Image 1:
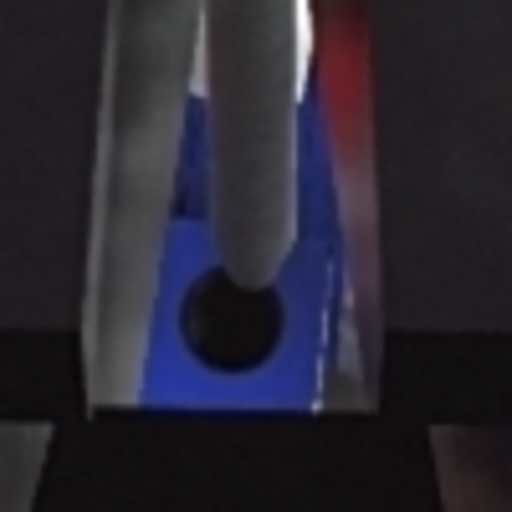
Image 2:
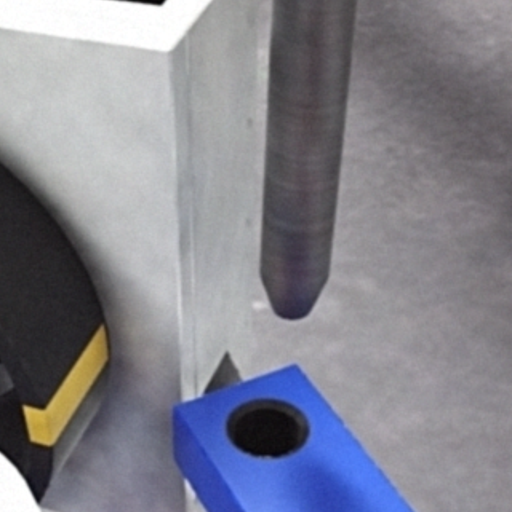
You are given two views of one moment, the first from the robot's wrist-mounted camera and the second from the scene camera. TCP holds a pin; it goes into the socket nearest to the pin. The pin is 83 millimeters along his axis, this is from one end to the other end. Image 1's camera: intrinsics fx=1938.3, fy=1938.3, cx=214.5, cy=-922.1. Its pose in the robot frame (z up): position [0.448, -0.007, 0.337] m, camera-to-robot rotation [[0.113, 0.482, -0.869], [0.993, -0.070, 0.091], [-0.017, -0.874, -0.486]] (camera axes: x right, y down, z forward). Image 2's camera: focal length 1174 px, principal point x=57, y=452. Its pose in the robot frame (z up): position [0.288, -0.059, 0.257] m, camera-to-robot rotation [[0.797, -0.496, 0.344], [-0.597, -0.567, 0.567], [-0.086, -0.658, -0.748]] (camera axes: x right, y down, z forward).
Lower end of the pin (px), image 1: x=252, y=265
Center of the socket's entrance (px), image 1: x=231, y=318
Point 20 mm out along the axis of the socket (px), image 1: x=228, y=182
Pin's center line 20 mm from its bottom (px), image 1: x=252, y=115
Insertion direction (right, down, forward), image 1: [0.02, 0.87, 0.49]
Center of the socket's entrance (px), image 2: x=267, y=428
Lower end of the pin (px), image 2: x=291, y=308
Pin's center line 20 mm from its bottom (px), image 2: x=303, y=144
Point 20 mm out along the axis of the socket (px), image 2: x=277, y=292
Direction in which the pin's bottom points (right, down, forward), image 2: [0.09, 0.66, 0.75]
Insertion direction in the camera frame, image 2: [0.09, 0.66, 0.75]
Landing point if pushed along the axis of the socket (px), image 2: x=283, y=404
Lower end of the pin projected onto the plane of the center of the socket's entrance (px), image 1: x=253, y=362
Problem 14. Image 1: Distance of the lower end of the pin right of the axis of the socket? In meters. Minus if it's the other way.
0.0018
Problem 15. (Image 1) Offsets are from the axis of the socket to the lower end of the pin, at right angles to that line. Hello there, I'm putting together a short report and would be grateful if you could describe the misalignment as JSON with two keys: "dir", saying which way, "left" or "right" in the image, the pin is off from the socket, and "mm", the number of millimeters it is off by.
{"dir": "right", "mm": 1.8}
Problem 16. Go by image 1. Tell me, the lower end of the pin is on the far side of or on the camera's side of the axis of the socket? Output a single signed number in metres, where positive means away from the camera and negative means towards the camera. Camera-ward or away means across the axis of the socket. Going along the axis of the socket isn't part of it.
-0.0037
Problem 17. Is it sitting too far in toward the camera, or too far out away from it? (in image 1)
Too far in toward the camera
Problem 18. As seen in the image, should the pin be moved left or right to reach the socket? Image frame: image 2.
Left
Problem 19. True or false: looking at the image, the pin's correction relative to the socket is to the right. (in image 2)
False
